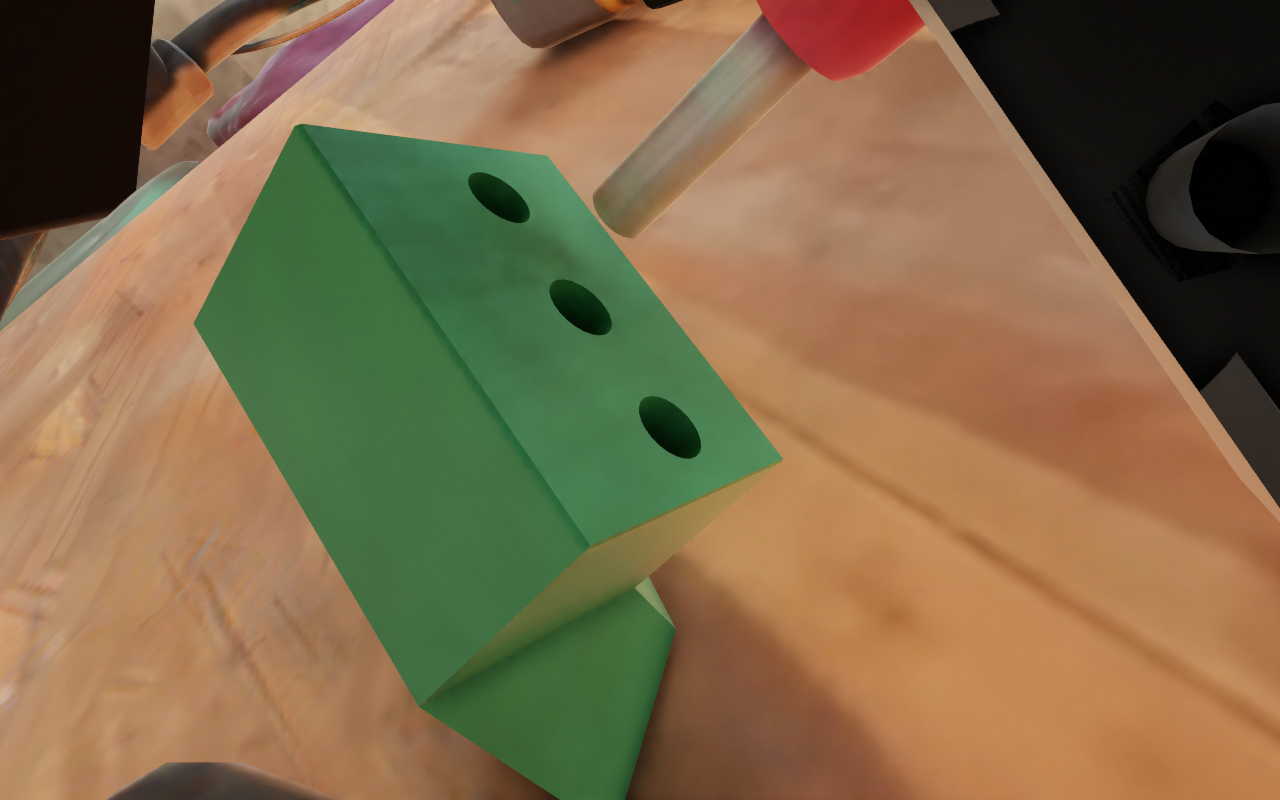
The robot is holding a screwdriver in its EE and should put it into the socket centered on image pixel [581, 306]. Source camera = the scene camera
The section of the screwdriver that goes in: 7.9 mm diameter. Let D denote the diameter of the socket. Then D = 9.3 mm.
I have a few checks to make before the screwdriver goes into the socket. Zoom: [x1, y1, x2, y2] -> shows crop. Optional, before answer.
[480, 0, 980, 500]
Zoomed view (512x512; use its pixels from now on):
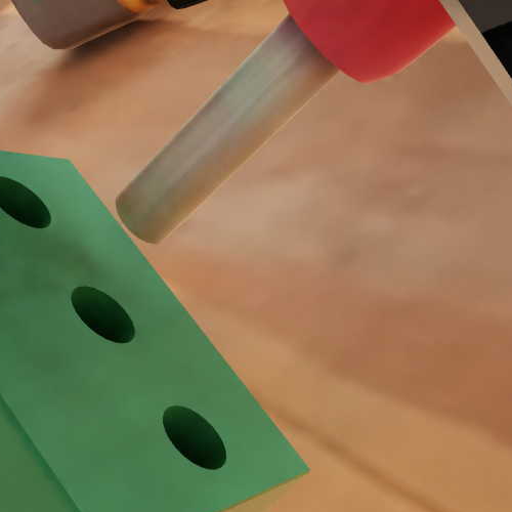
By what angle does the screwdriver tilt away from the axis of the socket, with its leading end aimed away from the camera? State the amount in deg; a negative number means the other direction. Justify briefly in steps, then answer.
If it were straight, the screwdriver would be seen about 67° from end-on
It's seen about 59° from end-on
Its rear end leans 67 - 59 = 8° toward the camera, so its leading end points away from the camera
Answer: 8
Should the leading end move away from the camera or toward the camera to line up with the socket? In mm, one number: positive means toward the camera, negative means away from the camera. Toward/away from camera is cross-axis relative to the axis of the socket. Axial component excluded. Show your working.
Leading end at [139, 219], socket at [103, 314]
Gap along the axis ≈ 9.7 mm
Pushed straight in, it lands at [95, 274]
Its miss has a component of 25.5 px away from the camera
Scale that way ≈ 3.82 px/mm
Offset = 25.5 / 3.82 = 6.7 mm
Answer: 6.7
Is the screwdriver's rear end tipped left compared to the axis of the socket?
No
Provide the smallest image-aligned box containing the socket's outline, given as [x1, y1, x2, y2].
[70, 286, 134, 343]
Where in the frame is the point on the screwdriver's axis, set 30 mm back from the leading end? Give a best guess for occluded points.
[319, 37]
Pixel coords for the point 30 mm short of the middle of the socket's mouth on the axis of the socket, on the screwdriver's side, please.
[264, 122]
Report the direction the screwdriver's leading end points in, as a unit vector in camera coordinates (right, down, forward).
[-0.62, 0.49, 0.61]
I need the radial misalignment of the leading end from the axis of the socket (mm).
7.8 mm
